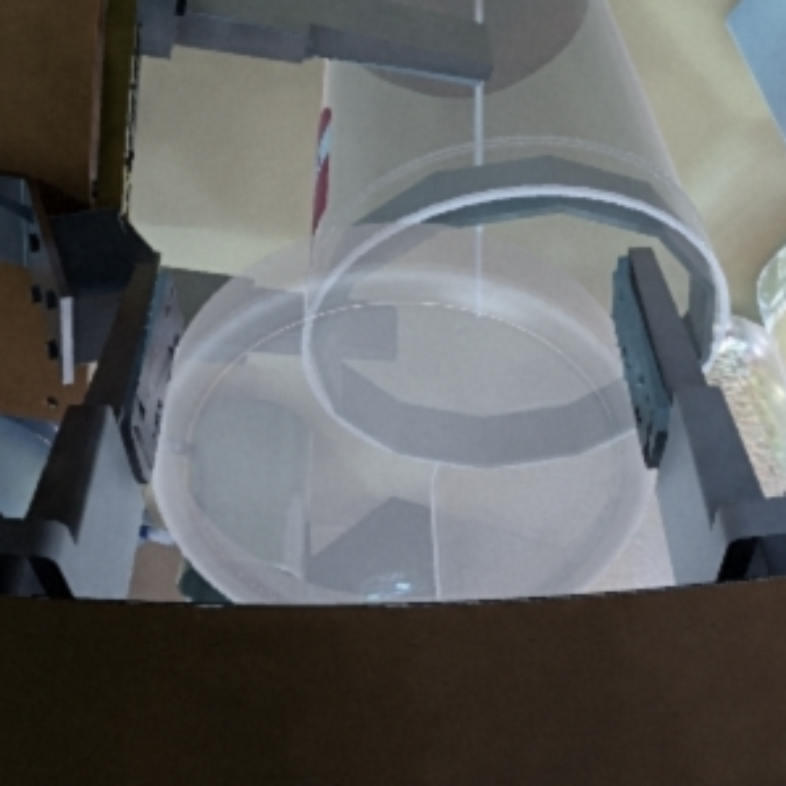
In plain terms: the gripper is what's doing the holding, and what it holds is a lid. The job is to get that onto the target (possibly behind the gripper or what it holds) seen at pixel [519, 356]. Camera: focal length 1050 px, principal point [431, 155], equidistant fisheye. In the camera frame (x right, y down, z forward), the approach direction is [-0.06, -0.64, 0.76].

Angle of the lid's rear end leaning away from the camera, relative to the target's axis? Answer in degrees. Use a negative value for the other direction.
-17
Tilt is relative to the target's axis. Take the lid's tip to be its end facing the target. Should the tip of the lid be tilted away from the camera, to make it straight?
No
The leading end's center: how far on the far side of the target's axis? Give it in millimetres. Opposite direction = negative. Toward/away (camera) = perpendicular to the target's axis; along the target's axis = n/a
-4
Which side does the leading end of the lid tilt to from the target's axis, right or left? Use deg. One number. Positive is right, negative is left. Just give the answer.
0
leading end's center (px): [402, 435]
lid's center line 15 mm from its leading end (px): [403, 483]
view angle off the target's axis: 52°
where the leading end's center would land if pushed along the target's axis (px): [398, 356]
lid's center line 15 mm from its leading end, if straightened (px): [405, 498]
